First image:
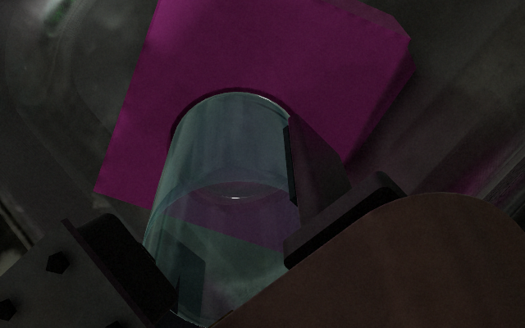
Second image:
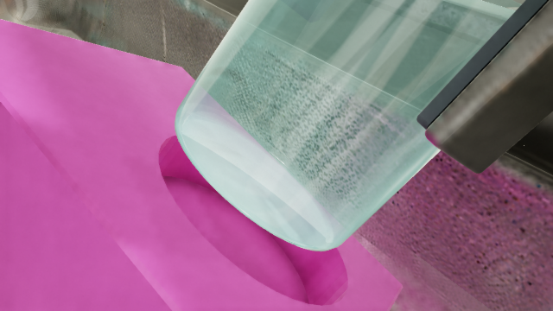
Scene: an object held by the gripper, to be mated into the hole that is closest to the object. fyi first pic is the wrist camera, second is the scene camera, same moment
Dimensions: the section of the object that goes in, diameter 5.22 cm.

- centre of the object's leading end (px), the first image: (237, 149)
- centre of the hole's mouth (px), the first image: (237, 153)
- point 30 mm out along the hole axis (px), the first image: (237, 192)
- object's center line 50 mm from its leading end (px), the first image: (238, 220)
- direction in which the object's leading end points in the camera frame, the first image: [-0.04, -0.49, 0.87]
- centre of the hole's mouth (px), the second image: (259, 211)
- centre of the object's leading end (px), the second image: (257, 178)
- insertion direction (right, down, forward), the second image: [-0.62, 0.74, 0.27]
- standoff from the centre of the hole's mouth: 6.6 mm
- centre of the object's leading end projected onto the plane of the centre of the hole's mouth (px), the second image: (241, 197)
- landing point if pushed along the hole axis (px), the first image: (237, 141)
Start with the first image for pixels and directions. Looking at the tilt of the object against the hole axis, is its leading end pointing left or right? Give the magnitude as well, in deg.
left, 1°
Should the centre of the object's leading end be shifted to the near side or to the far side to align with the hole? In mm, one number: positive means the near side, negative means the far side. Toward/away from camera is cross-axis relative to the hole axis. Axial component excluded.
-5.5
